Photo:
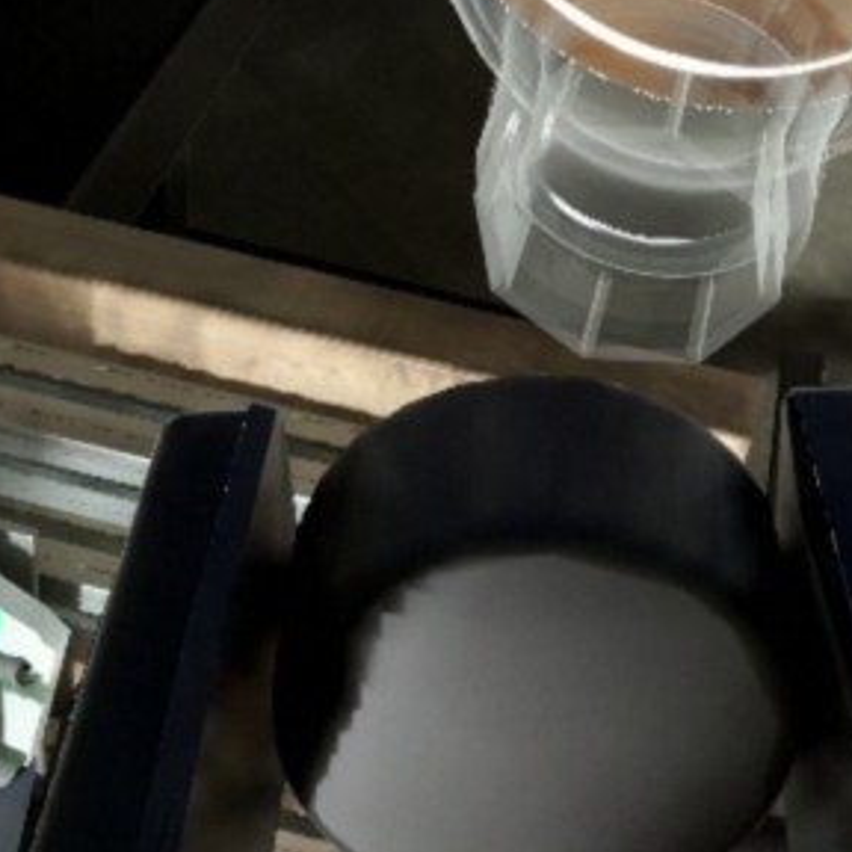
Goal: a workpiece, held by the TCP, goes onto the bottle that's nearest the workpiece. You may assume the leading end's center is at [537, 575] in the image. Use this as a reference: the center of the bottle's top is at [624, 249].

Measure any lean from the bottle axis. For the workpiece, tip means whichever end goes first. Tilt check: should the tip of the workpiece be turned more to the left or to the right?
right
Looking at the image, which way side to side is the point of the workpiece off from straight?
Left
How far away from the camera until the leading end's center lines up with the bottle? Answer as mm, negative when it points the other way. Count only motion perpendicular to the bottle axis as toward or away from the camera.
0.3
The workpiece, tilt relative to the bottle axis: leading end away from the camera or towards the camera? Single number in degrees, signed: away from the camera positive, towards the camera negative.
11
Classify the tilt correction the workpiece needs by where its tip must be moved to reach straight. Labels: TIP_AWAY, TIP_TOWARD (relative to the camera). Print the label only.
TIP_TOWARD
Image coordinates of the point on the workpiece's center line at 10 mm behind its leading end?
[537, 699]
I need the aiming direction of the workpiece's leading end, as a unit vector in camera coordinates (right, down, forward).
[0.00, -0.40, 0.92]
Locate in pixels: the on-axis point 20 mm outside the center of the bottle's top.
[577, 439]
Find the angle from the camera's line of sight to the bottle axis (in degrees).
41°
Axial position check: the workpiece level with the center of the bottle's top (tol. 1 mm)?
No
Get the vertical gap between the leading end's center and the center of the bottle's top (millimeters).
31.8 mm
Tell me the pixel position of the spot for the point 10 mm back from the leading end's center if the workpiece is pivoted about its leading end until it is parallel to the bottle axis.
[501, 716]
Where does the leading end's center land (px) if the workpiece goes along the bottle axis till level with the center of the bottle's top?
[620, 245]
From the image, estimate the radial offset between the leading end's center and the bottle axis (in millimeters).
0.5 mm
